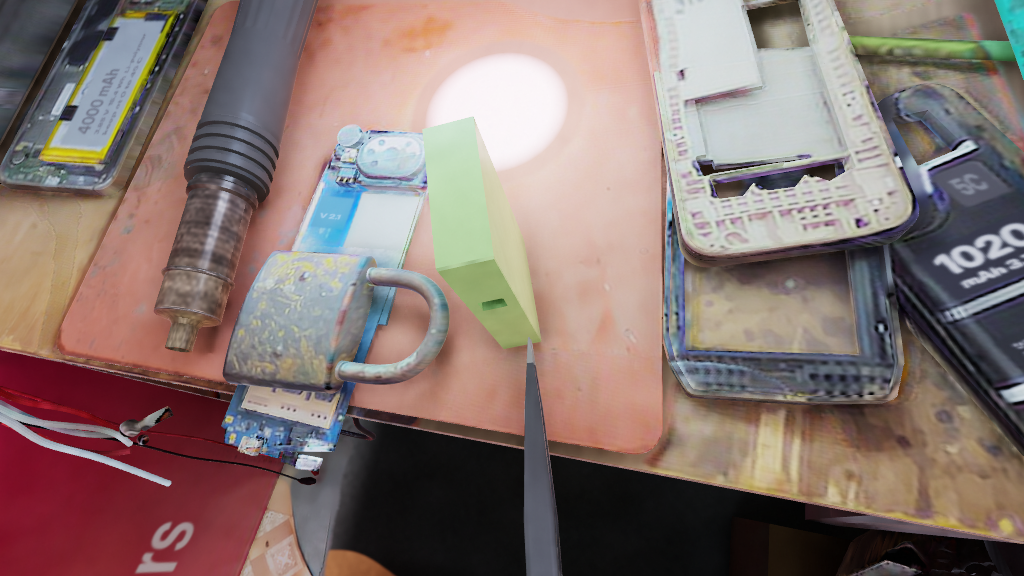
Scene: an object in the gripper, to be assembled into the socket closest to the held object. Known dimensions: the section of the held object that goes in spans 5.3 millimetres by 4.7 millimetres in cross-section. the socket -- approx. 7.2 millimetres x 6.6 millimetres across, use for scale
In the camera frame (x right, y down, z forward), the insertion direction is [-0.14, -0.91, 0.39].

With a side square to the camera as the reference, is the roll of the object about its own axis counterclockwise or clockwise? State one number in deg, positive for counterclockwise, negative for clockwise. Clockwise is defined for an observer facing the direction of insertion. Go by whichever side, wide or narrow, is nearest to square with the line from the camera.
+12

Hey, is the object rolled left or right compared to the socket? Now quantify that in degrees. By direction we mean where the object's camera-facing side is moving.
3 deg left

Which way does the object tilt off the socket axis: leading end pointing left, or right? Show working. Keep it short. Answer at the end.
Leading end at (529, 338)
50 mm back along its center line: (542, 549)
If it were straight, that would be at (563, 546)
The difference has a component of 21.6 px left
At about 4.4 px/mm, that's 21.6 / 4.4 = 4.9 mm
Its tail end leans asin(4.9 / 50) = 6° that way, so its leading end points right
Final answer: Right

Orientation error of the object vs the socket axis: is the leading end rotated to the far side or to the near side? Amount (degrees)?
1 deg to the far side

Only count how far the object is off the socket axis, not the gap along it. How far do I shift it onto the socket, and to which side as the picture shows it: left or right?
8.5 mm to the left
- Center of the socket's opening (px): (492, 304)
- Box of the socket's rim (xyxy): [477, 297, 508, 311]
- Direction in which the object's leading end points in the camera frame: [-0.04, -0.92, 0.40]
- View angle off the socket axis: 69 deg
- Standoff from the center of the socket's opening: 11.7 mm
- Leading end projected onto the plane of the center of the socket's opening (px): (523, 298)
